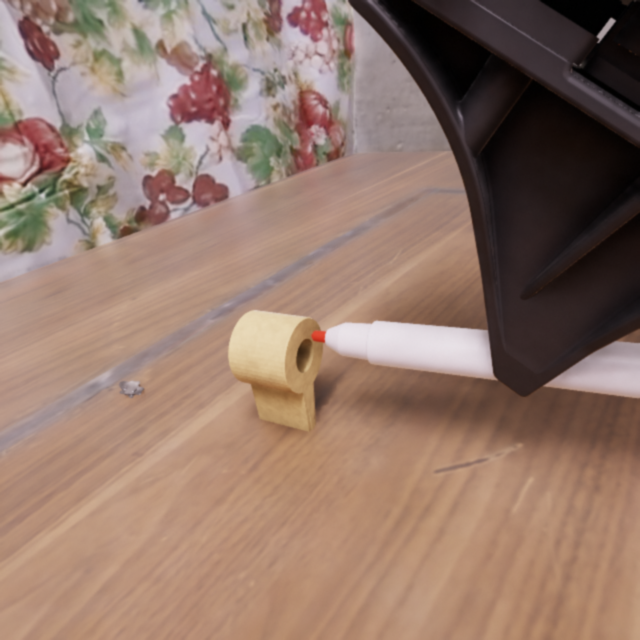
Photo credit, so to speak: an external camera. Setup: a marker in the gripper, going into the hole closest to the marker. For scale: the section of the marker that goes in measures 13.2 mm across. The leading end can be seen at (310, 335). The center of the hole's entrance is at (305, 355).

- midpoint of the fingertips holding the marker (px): (510, 371)
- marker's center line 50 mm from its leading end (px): (434, 349)
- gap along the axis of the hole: 3.3 mm
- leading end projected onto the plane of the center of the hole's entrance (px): (303, 334)
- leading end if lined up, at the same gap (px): (312, 357)
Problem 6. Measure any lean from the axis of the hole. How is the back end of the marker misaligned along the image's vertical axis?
Tilted up
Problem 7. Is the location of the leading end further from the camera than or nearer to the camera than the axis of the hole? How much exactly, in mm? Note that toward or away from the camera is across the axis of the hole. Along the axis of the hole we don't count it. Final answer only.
nearer, 4.3 mm
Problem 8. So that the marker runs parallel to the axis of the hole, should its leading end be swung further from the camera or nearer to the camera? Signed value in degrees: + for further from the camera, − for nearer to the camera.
1
